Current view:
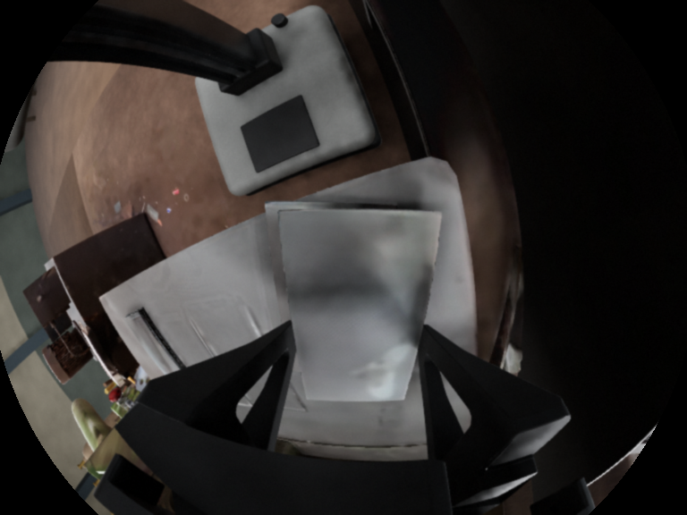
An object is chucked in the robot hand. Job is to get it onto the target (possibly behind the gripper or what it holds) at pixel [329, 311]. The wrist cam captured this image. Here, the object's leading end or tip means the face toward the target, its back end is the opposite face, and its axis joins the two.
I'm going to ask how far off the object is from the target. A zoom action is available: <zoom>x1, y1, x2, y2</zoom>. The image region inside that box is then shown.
<zoom>220, 100, 580, 460</zoom>
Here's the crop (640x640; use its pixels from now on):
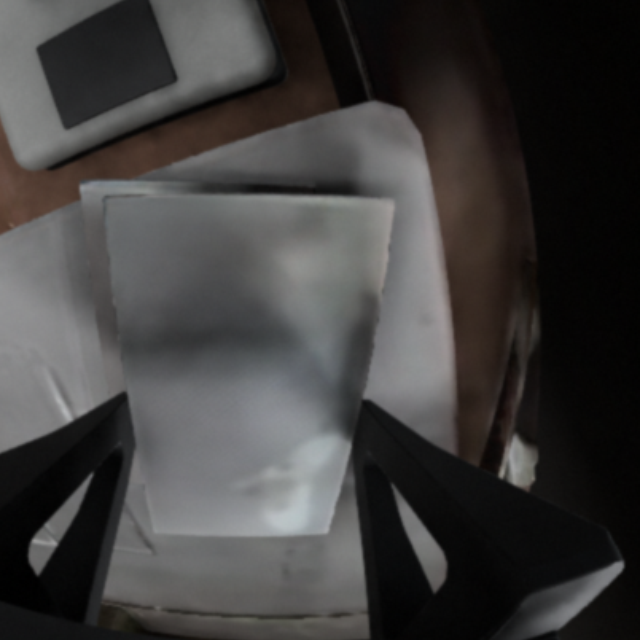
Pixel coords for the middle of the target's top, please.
(195, 376)
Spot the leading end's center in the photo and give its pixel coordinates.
(245, 411)
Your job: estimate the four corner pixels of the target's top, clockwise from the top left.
(77, 180), (316, 186), (283, 508), (125, 481)
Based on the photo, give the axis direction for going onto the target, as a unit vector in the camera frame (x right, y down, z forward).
[0.21, -0.40, 0.89]
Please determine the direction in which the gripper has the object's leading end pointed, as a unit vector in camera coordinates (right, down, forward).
[0.03, -0.41, 0.91]
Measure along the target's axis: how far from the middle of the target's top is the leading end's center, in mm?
13 mm
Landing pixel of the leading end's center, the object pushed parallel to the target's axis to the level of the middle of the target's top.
(252, 381)
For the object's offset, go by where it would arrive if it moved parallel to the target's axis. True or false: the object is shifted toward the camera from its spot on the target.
True
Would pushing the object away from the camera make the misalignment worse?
No
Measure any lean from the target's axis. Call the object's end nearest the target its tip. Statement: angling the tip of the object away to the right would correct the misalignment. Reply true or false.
true
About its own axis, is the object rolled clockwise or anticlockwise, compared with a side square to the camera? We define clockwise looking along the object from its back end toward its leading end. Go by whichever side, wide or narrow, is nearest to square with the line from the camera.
clockwise
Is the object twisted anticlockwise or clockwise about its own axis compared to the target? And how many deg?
0°
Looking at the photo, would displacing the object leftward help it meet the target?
Yes
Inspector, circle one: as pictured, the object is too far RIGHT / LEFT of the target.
Right
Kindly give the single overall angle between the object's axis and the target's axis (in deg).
10
